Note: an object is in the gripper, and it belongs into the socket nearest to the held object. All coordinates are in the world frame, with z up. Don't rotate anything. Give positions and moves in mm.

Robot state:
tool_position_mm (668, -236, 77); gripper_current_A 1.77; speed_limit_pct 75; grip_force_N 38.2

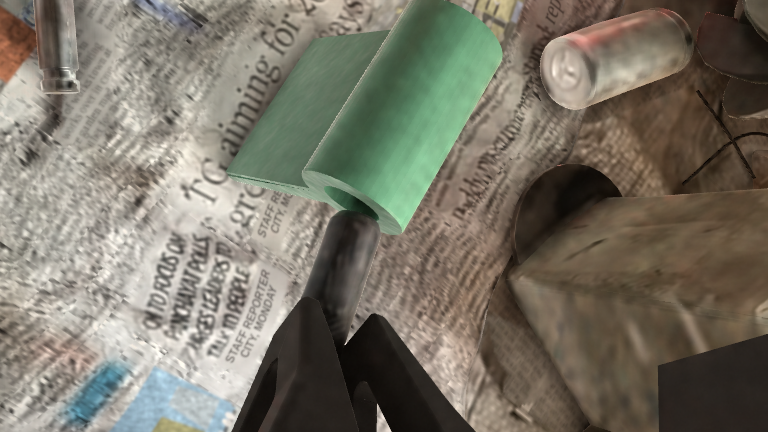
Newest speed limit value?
75%
